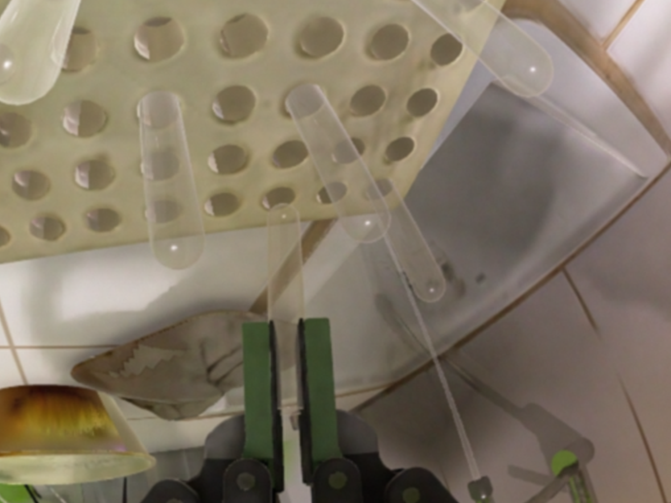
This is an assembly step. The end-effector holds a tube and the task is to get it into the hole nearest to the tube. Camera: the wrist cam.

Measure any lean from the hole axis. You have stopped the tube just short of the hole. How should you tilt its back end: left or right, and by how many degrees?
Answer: Right, 14°

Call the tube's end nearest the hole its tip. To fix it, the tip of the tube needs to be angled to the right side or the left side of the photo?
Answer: It needs to be angled to the left side.
